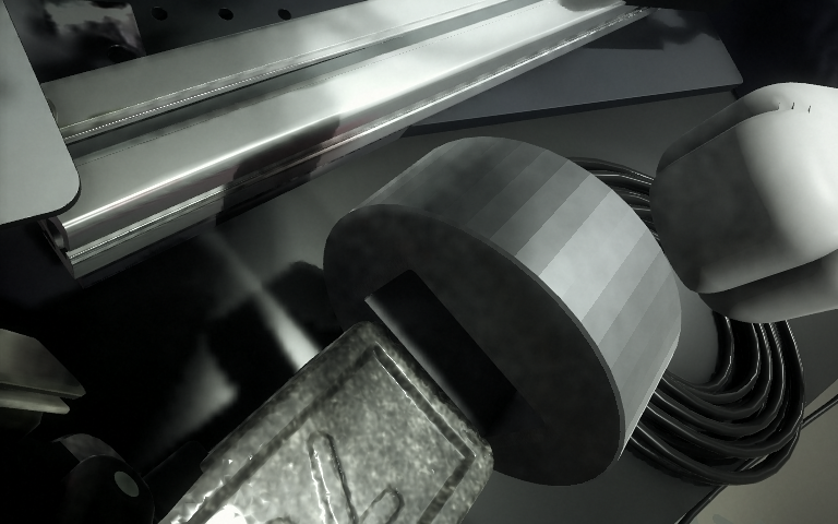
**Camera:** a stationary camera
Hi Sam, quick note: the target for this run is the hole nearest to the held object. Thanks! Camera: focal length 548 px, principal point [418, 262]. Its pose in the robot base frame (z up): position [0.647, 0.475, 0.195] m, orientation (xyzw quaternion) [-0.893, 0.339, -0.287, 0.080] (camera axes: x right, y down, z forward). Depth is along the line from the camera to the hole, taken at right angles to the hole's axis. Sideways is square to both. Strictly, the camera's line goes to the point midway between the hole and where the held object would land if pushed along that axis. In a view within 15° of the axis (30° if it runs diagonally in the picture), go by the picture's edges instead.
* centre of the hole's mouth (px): [449, 358]
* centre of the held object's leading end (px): [413, 392]
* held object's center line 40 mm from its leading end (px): [313, 511]
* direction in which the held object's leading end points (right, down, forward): [0.56, -0.51, 0.66]
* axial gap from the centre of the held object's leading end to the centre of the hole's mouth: 0.008 m
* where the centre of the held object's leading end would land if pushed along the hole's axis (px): [432, 372]

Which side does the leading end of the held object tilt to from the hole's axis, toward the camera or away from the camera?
away

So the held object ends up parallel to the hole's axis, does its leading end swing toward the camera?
yes

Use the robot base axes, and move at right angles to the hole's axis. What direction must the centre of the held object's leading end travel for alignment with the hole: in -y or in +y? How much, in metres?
+y, 0.002 m

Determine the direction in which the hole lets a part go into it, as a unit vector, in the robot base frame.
[1.00, 0.00, 0.00]

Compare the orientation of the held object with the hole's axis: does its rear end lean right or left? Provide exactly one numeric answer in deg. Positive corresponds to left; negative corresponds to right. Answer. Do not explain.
-1.0

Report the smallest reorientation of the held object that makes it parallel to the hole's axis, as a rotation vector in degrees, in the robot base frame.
[0, -7, 1]

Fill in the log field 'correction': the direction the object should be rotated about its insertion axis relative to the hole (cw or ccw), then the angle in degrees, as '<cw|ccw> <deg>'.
cw 2.8

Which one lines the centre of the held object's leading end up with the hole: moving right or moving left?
right

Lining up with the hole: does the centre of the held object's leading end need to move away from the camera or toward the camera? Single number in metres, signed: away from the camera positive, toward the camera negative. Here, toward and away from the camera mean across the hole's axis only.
-0.012

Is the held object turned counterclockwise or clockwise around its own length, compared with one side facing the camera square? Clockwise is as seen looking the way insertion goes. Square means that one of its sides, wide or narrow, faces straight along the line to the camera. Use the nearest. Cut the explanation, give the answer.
clockwise

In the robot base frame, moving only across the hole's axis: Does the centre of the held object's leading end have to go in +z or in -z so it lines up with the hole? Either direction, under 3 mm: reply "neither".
+z
